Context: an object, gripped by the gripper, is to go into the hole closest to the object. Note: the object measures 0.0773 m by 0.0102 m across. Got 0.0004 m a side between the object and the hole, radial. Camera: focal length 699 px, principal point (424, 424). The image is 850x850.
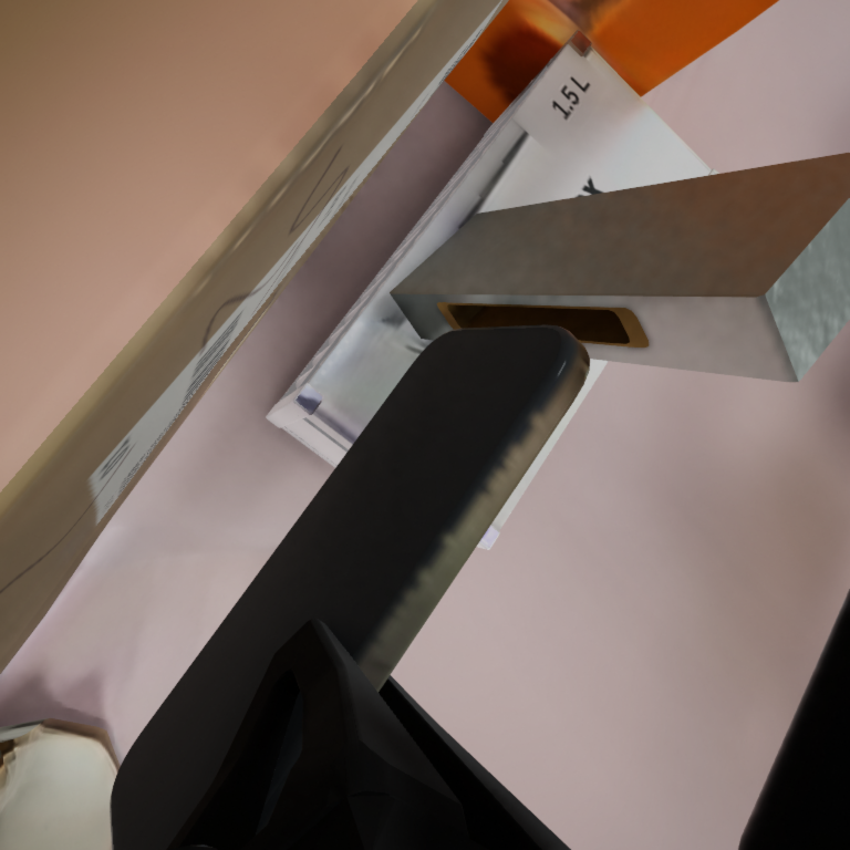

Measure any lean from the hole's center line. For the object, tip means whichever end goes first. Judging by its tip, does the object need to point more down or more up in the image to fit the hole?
down
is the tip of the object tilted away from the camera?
no
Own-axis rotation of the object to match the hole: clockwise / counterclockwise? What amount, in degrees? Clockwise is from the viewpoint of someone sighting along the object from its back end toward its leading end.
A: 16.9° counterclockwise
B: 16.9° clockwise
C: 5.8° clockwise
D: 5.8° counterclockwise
C
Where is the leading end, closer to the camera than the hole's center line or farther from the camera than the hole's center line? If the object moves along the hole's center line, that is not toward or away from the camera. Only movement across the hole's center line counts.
Closer
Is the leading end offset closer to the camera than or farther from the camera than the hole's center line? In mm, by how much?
Closer, 6.7 mm
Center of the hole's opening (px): (525, 321)
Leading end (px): (511, 335)
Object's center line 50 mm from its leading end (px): (408, 479)
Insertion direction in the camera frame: [0.68, -0.68, 0.27]
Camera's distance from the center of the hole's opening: 21.0 cm
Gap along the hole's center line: 9.5 mm
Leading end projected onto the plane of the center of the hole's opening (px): (532, 313)
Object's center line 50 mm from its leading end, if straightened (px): (387, 458)
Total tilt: 10.6°
